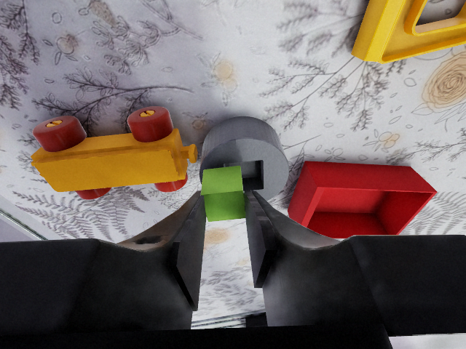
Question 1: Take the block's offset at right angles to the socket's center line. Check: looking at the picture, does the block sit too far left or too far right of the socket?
Too far left

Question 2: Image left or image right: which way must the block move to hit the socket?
Image right

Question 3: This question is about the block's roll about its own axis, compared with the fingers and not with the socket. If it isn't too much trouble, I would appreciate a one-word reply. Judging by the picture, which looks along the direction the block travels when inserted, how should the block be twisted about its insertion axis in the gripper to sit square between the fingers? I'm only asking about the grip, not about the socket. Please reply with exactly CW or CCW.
CW
